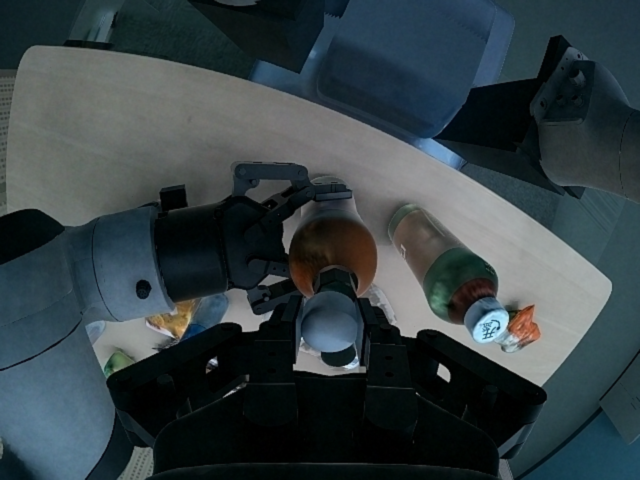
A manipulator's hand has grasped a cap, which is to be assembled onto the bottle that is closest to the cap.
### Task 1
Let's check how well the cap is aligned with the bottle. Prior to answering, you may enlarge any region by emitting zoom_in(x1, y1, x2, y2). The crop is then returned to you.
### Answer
zoom_in(270, 250, 370, 350)
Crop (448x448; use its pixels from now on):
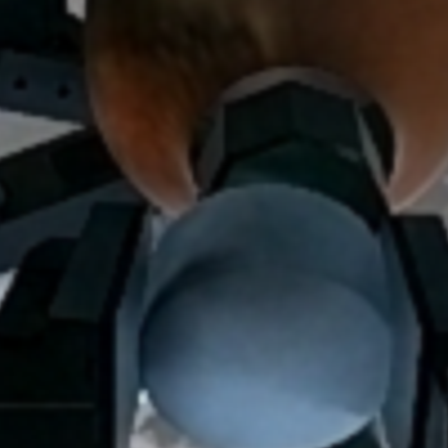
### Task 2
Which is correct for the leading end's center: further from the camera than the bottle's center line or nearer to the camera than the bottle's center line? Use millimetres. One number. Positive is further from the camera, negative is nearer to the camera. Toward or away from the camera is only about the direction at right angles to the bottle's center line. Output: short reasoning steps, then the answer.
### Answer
Leading end at (267, 280), bottle at (294, 213)
Gap along the axis ≈ 7.4 mm
Pushed straight on, it lands at (266, 246)
Its miss has a component of 30.5 px further from the camera
Scale that way ≈ 6.44 px/mm
Offset = 30.5 / 6.44 = 4.7 mm
Answer: 4.7
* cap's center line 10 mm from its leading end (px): (267, 331)
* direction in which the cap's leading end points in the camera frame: [0.04, -0.38, 0.92]
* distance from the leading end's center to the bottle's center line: 6.1 mm
